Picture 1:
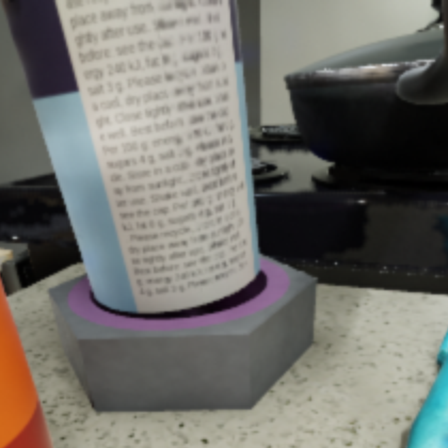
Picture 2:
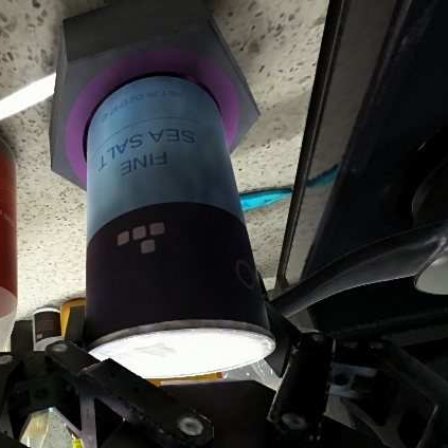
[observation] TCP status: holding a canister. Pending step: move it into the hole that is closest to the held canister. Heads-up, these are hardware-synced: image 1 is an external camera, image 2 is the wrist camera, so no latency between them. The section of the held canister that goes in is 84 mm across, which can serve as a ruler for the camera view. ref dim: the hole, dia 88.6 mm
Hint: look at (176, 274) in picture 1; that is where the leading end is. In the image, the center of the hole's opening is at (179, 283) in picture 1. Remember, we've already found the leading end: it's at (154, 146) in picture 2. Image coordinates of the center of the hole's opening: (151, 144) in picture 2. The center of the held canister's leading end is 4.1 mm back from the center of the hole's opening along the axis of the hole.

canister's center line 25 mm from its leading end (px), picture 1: (166, 223)
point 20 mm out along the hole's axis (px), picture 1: (174, 243)
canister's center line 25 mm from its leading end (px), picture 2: (157, 175)
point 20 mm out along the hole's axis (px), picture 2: (157, 167)
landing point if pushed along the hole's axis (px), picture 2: (153, 141)
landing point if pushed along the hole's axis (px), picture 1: (177, 281)

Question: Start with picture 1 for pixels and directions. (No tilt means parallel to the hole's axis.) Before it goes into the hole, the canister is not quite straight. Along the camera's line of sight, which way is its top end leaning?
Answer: Toward the camera

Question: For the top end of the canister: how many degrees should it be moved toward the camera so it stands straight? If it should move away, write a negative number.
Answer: -3°

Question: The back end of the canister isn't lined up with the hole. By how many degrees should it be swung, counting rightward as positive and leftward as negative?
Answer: +5°

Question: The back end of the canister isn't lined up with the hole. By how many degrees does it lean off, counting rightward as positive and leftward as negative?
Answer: -5°

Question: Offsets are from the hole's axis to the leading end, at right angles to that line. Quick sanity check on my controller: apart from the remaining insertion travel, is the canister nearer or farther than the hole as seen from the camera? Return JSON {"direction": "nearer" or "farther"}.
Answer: {"direction": "farther"}

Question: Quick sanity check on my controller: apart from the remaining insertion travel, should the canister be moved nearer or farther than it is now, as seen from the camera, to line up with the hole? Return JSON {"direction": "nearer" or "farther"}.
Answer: {"direction": "nearer"}
